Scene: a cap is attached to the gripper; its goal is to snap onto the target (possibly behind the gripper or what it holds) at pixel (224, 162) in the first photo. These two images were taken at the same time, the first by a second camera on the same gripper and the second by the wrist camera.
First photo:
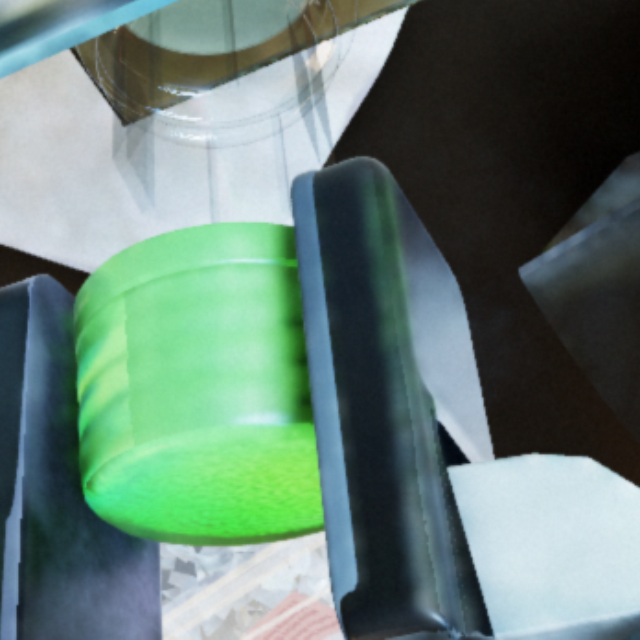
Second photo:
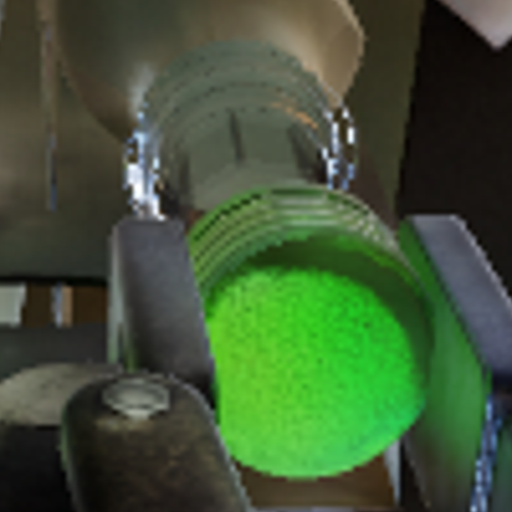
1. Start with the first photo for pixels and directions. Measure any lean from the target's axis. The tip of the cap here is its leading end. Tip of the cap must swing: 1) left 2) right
2

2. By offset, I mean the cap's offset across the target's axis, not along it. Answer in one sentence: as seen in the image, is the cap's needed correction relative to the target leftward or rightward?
Its needed correction is rightward.

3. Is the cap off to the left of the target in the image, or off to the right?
It's off to the left.

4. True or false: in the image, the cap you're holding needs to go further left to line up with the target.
False

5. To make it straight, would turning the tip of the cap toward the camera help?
No

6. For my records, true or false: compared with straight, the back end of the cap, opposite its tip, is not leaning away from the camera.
False

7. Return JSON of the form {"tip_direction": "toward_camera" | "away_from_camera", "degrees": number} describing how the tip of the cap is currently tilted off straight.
{"tip_direction": "toward_camera", "degrees": 9}

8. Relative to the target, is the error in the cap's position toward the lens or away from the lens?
Away from the lens
